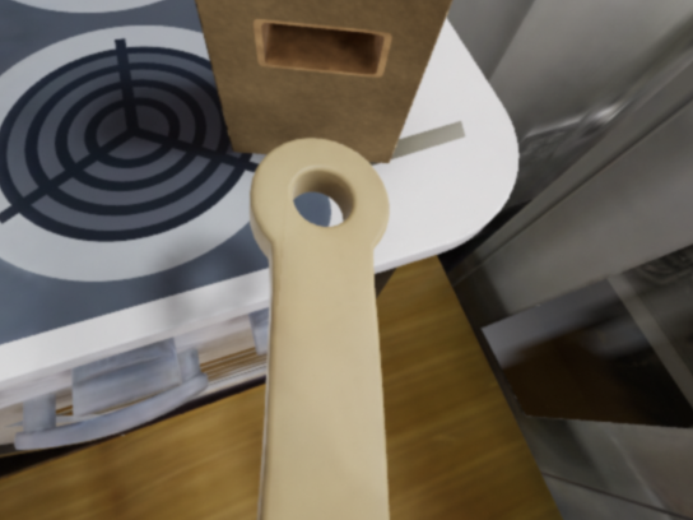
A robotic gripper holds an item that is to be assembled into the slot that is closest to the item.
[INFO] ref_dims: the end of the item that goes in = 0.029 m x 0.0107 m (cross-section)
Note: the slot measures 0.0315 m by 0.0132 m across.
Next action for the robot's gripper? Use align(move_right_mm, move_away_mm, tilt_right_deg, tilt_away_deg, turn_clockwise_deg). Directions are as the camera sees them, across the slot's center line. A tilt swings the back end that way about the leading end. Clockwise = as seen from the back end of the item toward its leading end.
align(0.3, 0.1, -2, 0, -8)
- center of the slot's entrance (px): [323, 50]
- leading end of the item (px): [318, 150]
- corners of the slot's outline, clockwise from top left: [260, 20], [385, 35], [375, 75], [264, 64]
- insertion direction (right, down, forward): [-0.01, -0.91, 0.42]
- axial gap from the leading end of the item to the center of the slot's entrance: 32.9 mm
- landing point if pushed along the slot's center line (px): [322, 50]
